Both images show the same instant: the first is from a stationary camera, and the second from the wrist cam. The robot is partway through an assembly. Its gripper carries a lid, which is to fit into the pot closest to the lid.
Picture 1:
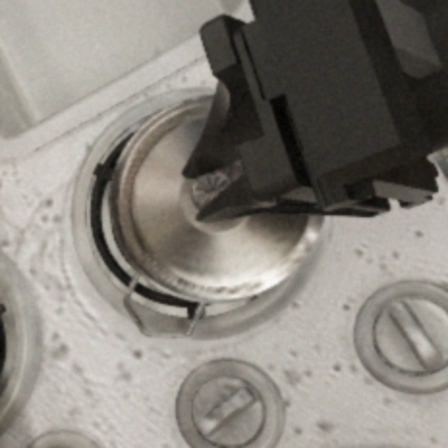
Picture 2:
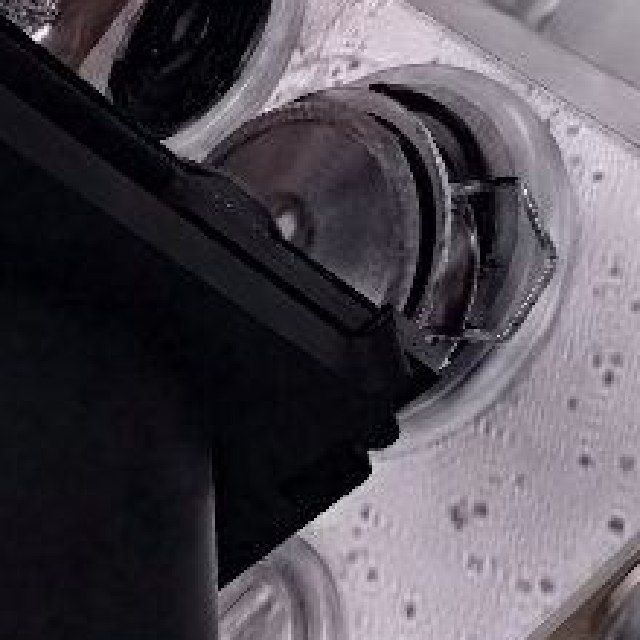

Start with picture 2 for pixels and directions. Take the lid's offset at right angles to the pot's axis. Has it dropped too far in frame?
Yes
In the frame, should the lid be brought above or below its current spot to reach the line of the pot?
Above
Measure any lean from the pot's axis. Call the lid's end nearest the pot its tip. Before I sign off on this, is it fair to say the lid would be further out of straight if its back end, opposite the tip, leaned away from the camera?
No
